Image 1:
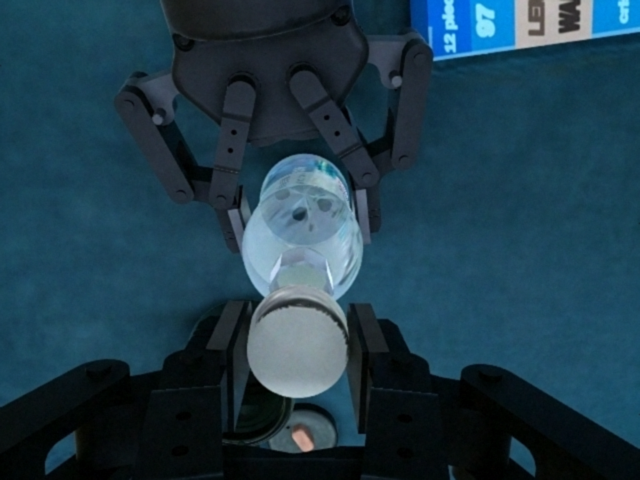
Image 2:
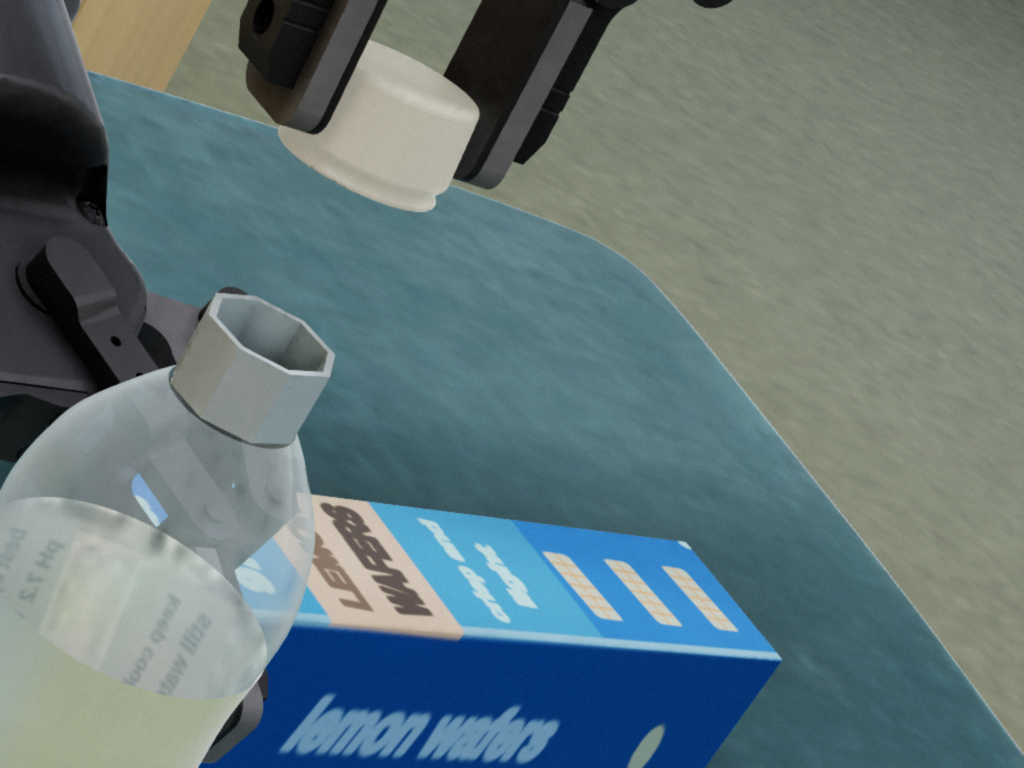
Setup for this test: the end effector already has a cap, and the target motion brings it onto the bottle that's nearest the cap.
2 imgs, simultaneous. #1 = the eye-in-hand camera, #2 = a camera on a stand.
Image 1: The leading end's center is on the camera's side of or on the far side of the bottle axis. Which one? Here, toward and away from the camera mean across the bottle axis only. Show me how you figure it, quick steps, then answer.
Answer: Image 1: leading end at (298, 327), bottle at (301, 291)
Image 2: leading end at (355, 168), bottle at (272, 334)
Let g be the gap along the axis, d the offset away from image 1's camera, and s the offset to the right in image 1
s ≈ -0.3 mm
In image 1 it looks 11.8 mm out along the axis: 0.42 g + 0.91 d = 11.8
In image 2 it looks 31.8 mm out along the axis: 0.92 g - 0.34 d + 0.21 s = 31.8
Solving: g = 33.7 mm, d = -2.6 mm
So: Camera's side
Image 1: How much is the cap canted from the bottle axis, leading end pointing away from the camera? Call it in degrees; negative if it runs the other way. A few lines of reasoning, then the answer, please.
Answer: If it were straight, the cap would be seen about 29° from end-on
It's seen about 22° from end-on
Its rear end leans 29 - 22 = 7° towards the camera, so its leading end points away from the camera
So: 7
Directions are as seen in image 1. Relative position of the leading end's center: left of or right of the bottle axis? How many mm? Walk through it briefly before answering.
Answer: Leading end at (298, 327), bottle at (301, 291)
Gap along the axis ≈ 33.8 mm
Pushed straight on, it lands at (300, 284)
Its miss has a component of 0.7 px left
Scale that way ≈ 2.57 px/mm
Offset = 0.7 / 2.57 = 0.3 mm
So: 0.3 mm left
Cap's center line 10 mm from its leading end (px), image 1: (298, 339)
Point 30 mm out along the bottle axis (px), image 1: (299, 328)
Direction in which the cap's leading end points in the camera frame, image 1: [-0.03, -0.22, 0.98]
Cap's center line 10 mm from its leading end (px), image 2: (381, 118)
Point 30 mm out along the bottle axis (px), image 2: (351, 195)
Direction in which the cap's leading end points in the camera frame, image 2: [-0.45, 0.85, 0.29]
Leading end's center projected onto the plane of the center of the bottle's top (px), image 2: (267, 325)
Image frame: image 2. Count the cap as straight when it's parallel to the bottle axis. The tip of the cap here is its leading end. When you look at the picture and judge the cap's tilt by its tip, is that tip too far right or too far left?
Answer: The tip is too far right.
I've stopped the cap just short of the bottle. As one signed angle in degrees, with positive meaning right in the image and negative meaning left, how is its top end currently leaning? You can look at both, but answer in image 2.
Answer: -3°
